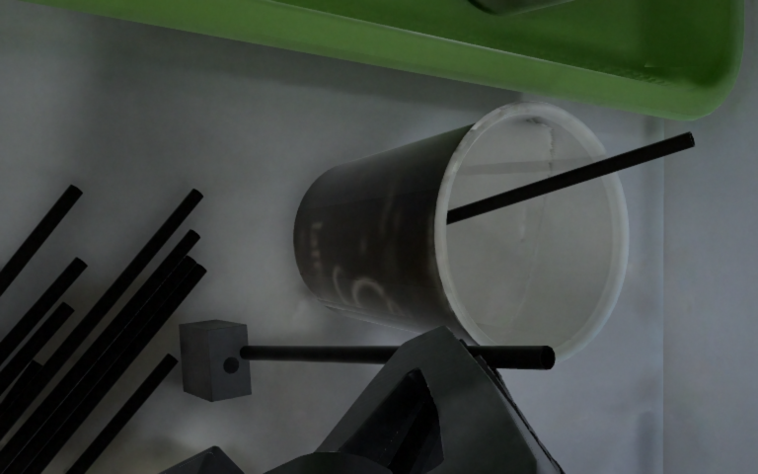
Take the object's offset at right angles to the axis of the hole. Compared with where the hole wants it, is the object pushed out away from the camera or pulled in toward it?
Pushed out
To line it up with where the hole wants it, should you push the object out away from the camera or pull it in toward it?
Pull in
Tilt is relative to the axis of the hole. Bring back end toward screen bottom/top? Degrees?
Toward screen bottom, 6°
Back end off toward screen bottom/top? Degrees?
Toward screen top, 6°
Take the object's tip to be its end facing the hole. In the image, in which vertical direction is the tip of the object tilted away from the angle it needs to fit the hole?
Down
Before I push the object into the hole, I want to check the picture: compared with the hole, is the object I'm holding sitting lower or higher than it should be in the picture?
higher
